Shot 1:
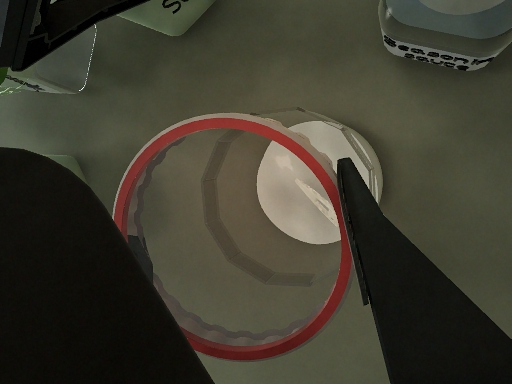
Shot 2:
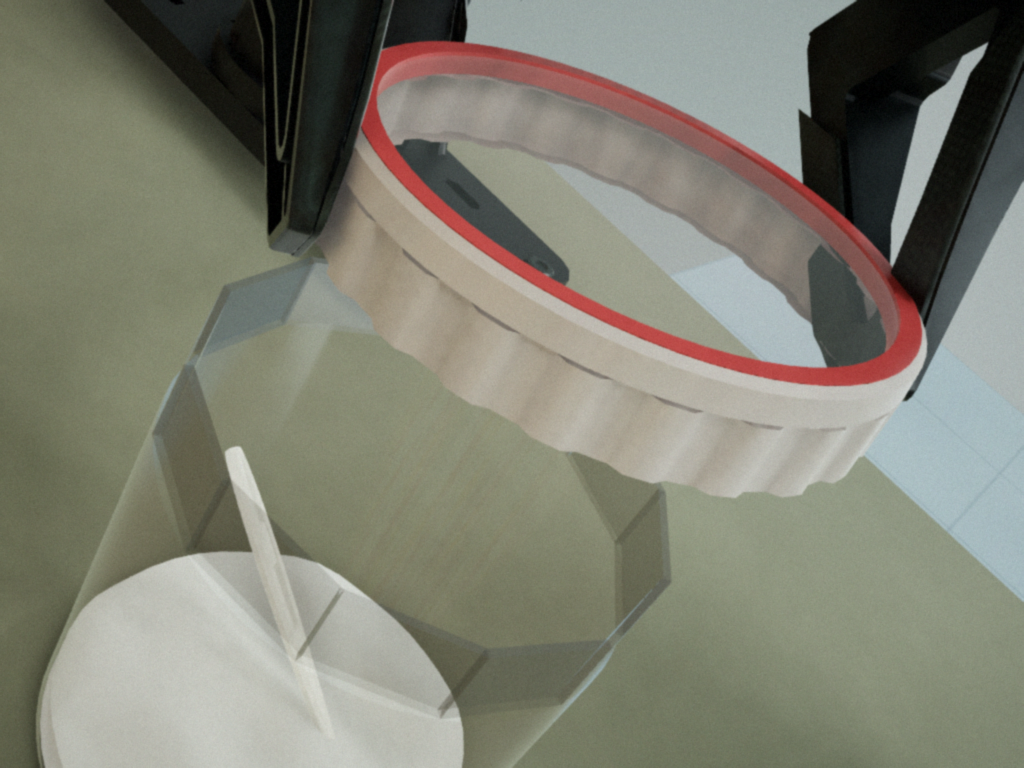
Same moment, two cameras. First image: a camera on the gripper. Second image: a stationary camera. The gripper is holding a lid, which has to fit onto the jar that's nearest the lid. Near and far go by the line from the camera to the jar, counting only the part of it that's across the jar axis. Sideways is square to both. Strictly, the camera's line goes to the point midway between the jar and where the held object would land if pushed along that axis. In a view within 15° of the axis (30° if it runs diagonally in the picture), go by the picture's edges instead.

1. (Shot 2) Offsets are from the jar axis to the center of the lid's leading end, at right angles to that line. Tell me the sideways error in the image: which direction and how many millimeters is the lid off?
Right, 6.1 mm

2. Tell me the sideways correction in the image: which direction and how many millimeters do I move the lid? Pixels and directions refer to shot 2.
Left, 6.1 mm

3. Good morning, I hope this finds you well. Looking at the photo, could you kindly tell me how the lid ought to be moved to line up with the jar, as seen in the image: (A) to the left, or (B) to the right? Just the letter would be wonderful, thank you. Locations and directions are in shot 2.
A

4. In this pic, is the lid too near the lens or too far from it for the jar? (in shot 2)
Too far

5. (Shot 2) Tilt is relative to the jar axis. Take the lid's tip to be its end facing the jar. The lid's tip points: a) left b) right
b

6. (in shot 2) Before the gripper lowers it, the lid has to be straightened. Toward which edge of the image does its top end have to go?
Right
